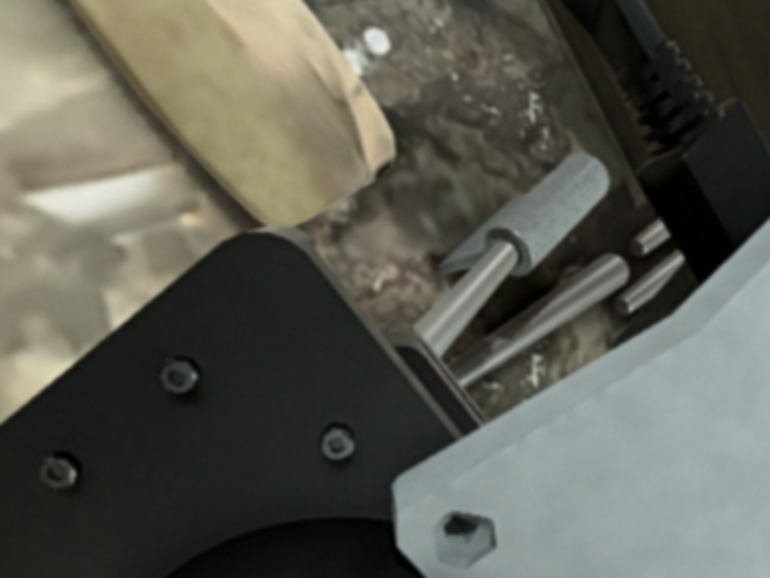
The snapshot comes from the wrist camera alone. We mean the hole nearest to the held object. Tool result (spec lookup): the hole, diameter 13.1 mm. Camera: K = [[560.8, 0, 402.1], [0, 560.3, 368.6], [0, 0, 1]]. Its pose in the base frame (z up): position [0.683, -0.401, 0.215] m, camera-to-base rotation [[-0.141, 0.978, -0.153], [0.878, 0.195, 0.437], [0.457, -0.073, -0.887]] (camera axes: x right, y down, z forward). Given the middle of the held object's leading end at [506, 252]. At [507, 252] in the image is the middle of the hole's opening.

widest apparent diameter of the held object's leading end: 28 px
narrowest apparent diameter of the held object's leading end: 20 px
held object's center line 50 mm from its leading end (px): [432, 334]
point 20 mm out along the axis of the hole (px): [476, 282]
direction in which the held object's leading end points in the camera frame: [0.58, -0.65, 0.49]
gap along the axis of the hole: 5 mm
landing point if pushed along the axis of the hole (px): [514, 245]
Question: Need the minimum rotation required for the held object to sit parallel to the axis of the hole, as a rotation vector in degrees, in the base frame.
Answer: [4, 6, -1]
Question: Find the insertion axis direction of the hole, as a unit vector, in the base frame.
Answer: [-0.78, 0.62, 0.00]
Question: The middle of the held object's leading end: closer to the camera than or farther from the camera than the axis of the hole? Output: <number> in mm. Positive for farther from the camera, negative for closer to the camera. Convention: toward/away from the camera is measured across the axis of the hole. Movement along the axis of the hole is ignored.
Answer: -6
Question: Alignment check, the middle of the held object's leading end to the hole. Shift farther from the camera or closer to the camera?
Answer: farther
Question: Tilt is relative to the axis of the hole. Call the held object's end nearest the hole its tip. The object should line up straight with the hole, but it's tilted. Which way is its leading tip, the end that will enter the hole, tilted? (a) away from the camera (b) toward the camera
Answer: a
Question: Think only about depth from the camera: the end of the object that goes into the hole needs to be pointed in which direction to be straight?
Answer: Toward the camera
